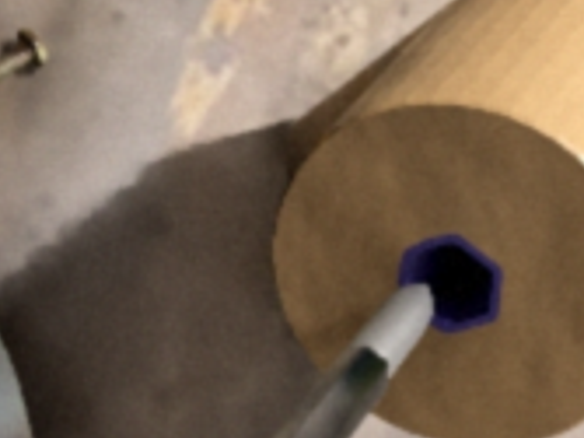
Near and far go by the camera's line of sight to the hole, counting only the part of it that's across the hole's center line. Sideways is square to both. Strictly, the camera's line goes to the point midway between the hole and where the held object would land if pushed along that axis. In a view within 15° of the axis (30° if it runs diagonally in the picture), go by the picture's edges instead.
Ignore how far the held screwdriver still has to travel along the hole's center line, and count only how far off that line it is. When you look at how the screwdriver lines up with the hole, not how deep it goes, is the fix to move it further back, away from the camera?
No

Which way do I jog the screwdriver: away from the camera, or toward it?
toward

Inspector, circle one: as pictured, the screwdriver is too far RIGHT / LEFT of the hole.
Left

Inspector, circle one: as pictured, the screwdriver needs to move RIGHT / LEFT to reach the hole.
Right

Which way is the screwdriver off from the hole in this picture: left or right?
left
